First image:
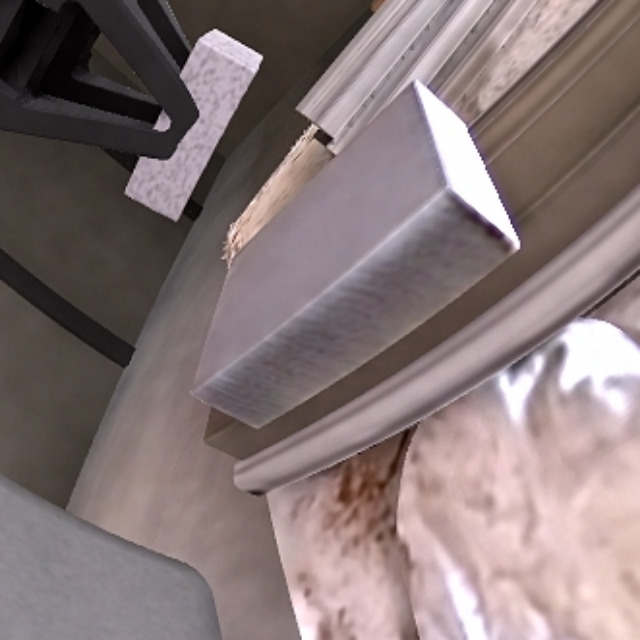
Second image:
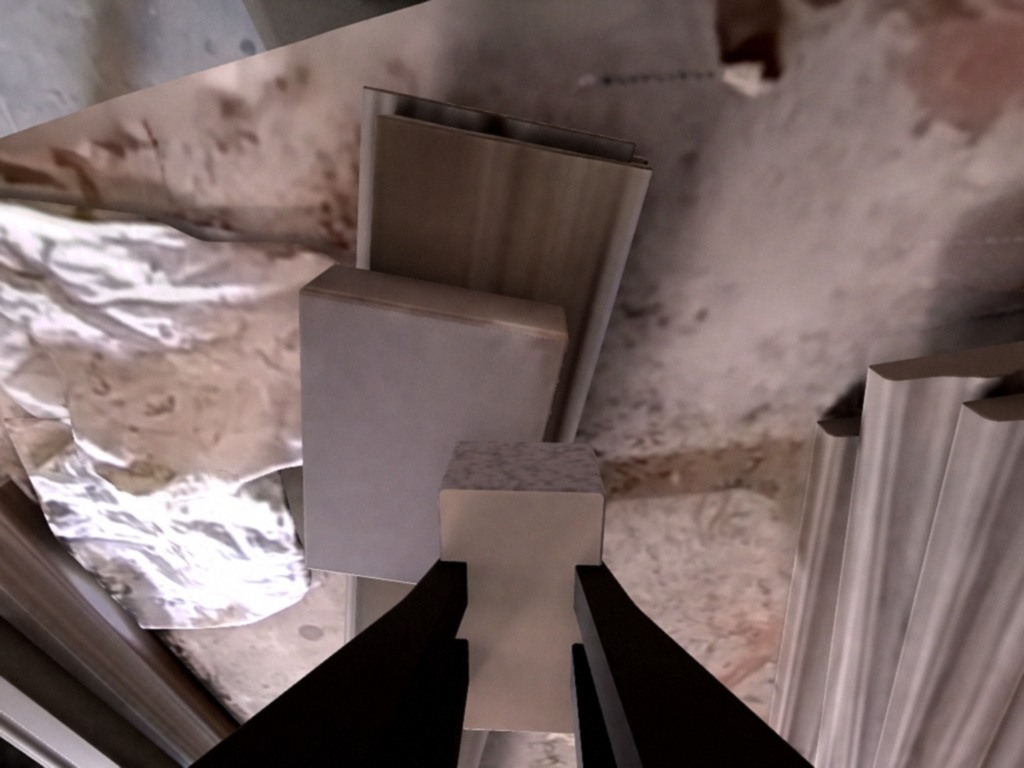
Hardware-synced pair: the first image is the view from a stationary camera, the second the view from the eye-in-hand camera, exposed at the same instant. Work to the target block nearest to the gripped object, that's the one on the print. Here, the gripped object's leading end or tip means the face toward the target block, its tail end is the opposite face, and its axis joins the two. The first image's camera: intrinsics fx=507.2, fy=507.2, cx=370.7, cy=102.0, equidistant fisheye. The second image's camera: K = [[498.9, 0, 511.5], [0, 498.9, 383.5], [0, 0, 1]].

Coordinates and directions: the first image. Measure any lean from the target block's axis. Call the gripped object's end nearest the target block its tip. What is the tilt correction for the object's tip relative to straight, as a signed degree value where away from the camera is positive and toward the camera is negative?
+4°
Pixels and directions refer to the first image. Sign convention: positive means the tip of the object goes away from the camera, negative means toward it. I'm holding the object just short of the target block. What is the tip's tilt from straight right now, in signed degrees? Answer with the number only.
-4
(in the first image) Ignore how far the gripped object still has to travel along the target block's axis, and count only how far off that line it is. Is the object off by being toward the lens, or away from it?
Away from the lens, 30.9 mm.
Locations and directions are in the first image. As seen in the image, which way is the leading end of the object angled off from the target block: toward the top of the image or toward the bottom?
top
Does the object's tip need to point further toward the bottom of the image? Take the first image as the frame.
Yes
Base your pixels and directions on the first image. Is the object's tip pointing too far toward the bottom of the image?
No
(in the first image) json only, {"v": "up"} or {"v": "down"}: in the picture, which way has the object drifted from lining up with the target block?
{"v": "up"}
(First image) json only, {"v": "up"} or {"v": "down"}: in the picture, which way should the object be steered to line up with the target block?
{"v": "down"}
